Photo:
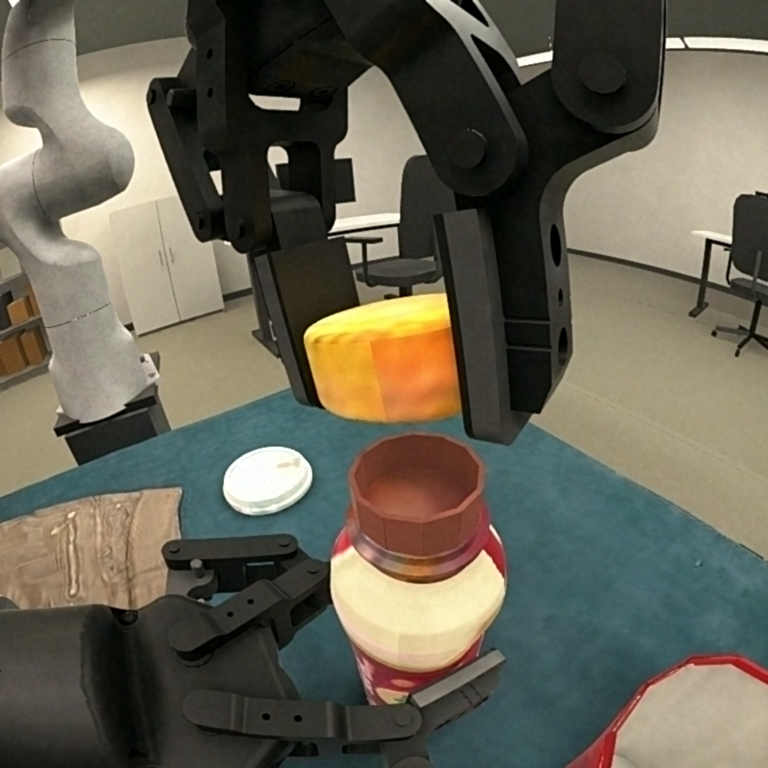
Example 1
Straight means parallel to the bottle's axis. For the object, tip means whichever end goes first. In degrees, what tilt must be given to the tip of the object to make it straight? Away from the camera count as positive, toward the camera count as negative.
+6°
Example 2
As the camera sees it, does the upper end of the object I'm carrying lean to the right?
No
